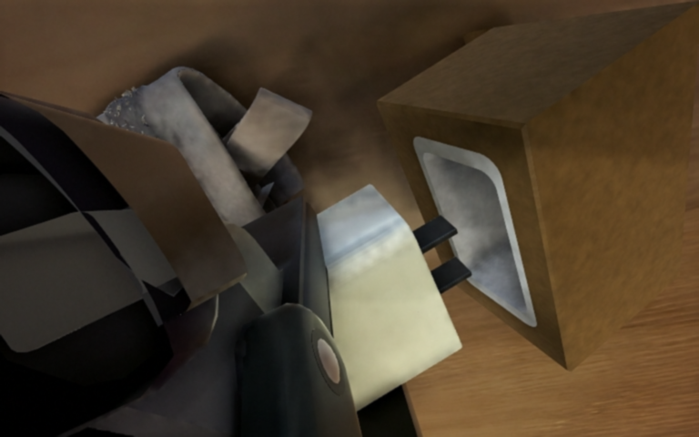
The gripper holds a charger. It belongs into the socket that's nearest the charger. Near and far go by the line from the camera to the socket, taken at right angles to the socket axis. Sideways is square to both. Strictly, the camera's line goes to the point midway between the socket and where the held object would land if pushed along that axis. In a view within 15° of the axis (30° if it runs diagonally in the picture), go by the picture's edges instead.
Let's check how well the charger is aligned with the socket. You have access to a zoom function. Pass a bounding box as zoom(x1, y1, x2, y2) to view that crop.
zoom(280, 127, 590, 437)
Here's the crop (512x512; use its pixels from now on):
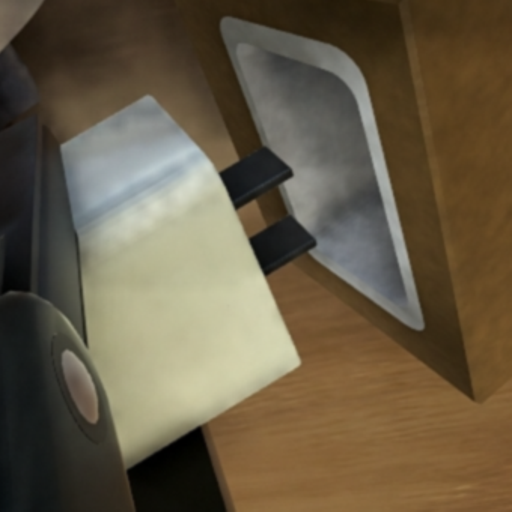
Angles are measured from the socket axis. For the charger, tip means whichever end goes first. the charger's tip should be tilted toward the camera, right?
no
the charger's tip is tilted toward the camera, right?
yes
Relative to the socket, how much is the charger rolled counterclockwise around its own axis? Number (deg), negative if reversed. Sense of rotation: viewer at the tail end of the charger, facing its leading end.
-3
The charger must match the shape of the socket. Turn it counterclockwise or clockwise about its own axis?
counterclockwise
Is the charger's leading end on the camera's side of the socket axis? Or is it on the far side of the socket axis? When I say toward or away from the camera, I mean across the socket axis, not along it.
camera's side
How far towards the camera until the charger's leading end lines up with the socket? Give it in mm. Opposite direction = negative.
-2.3
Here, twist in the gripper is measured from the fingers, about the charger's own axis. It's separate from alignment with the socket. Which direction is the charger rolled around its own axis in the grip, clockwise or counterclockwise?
clockwise
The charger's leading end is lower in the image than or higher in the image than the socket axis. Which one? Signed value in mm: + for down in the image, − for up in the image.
-0.5
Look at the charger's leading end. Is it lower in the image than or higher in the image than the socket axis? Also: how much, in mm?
higher, 0.5 mm
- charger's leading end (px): (292, 196)
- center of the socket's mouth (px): (322, 179)
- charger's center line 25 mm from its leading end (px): (119, 298)
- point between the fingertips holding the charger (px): (54, 286)
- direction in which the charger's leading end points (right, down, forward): [0.86, -0.51, 0.04]
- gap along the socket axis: 5.5 mm
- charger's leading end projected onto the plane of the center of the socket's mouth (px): (325, 171)
